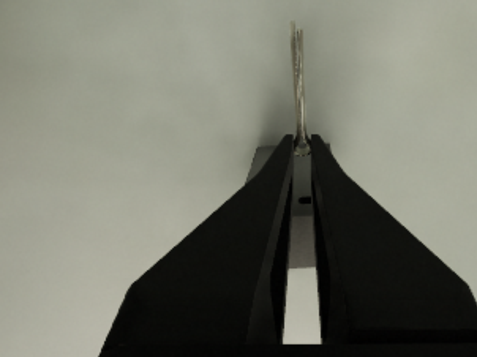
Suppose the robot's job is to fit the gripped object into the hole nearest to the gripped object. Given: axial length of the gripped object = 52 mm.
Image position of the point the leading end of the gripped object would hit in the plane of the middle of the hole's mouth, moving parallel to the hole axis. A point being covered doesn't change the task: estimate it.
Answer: (305, 197)

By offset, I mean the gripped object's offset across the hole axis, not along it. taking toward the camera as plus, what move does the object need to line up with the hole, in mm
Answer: +1.7 mm

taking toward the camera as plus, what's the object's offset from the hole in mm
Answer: -1.7 mm

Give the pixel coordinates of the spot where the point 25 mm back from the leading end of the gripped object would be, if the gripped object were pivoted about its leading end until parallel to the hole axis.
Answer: (298, 93)

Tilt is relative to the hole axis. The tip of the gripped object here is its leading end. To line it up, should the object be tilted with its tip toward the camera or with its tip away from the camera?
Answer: Tilt it 14° with its tip toward the camera.

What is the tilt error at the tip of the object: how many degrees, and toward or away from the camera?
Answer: 14° away from the camera

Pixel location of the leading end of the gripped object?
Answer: (302, 155)

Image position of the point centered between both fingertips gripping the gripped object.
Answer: (302, 146)

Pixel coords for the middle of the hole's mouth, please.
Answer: (309, 200)

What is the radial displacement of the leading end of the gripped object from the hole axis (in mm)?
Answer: 2.5
